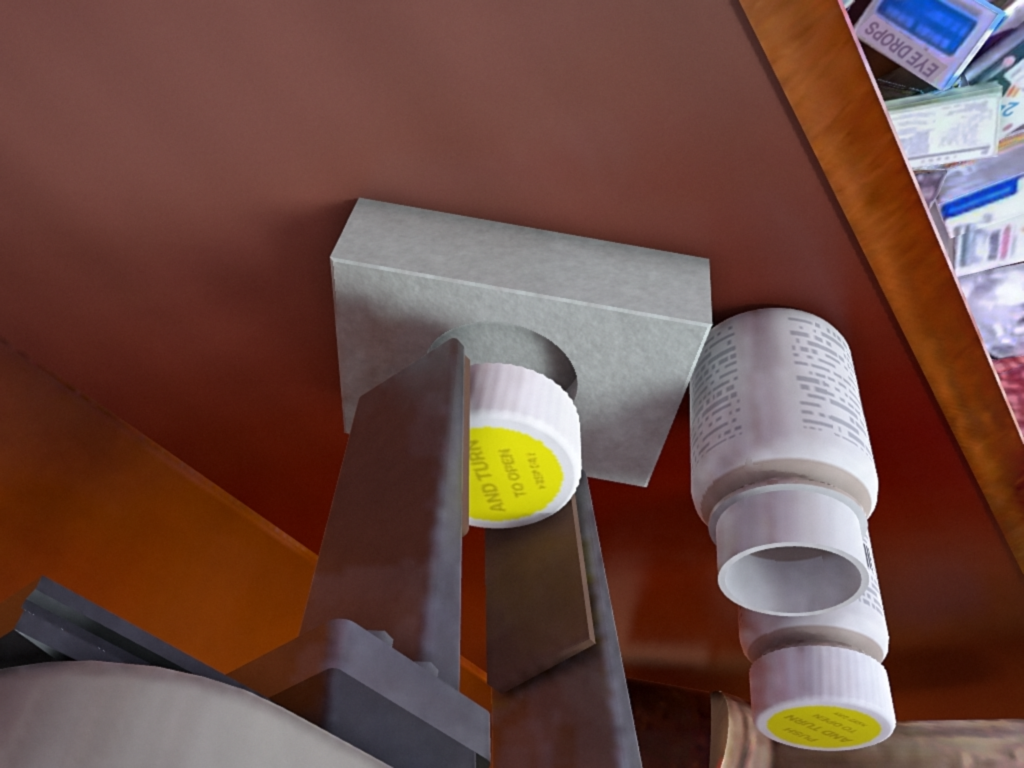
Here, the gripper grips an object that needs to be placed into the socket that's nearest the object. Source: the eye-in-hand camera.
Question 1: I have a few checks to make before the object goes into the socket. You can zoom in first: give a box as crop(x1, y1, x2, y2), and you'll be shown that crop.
crop(300, 200, 720, 620)
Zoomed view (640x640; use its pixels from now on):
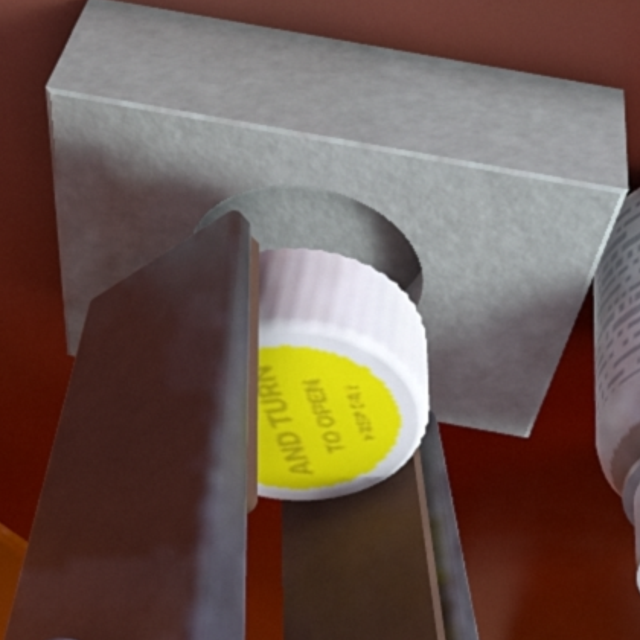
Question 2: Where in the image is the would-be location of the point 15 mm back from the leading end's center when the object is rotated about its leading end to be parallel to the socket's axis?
(281,426)
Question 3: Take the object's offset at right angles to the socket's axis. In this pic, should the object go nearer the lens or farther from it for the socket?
Farther
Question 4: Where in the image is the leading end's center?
(298,344)
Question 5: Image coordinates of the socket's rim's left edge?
(188,249)
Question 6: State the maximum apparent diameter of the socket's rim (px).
237 px
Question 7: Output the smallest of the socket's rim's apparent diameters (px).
161 px
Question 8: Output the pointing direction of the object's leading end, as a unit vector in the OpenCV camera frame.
[0.04, -0.67, 0.74]
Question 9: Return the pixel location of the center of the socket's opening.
(304,274)
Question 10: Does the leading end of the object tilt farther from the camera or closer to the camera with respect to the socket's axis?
farther
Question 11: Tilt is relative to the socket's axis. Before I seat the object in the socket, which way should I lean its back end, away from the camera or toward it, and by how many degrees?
Away from the camera, by 5 degrees.
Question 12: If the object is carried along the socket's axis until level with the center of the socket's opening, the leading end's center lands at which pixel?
(322,227)
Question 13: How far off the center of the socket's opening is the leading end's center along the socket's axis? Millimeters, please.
25.0 mm
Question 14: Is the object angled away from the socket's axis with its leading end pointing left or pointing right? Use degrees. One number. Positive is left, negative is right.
5
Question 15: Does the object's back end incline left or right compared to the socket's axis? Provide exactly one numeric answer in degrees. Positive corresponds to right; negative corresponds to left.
5
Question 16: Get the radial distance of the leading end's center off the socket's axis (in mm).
11.9 mm
